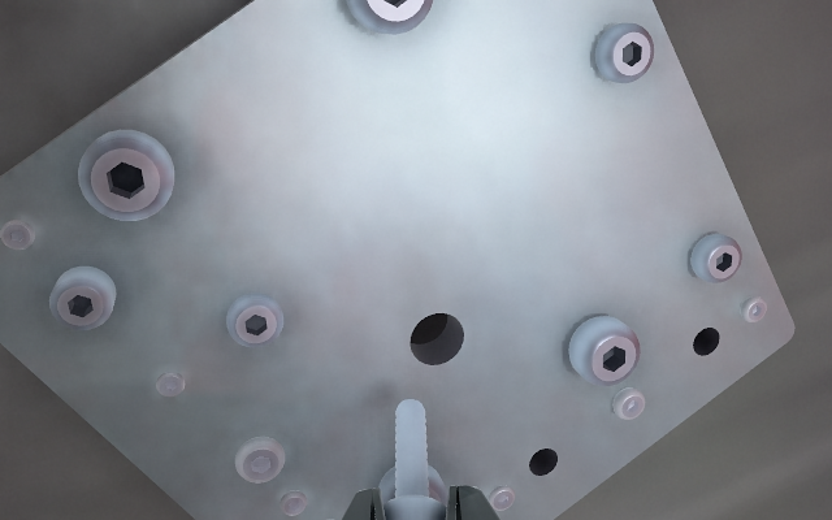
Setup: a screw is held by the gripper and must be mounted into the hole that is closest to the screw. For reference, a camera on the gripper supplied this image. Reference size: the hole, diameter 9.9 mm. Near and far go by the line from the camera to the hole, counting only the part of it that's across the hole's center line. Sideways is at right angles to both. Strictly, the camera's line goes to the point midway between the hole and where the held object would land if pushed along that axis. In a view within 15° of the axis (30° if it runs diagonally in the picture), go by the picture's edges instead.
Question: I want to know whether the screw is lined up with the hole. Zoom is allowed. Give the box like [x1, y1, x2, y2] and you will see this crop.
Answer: [270, 240, 550, 520]
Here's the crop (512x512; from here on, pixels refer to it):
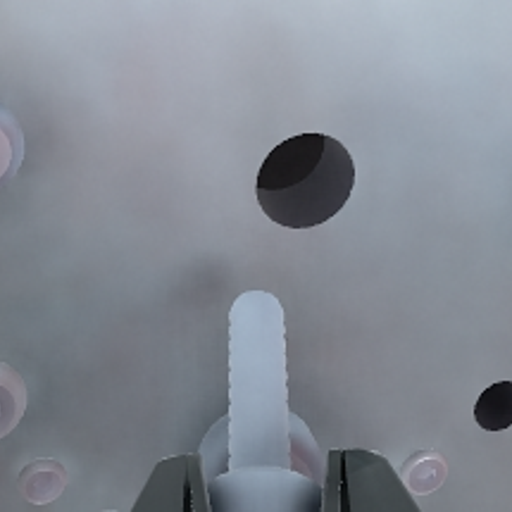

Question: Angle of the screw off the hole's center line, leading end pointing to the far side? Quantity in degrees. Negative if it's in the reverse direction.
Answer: -2

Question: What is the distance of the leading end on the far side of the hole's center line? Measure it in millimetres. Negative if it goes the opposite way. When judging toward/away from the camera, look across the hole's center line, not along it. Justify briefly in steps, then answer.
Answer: Leading end at (256, 309), hole at (305, 181)
Gap along the axis ≈ 8.9 mm
Pushed straight in, it lands at (231, 263)
Its miss has a component of 27.4 px to the far side
Scale that way ≈ 8.99 px/mm
Offset = 27.4 / 8.99 = 3.0 mm
So: 3.0
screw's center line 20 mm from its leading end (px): (260, 482)
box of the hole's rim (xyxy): [256, 132, 354, 228]
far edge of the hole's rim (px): (329, 219)
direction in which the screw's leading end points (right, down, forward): [-0.02, -0.48, 0.88]
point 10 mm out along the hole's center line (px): (340, 227)
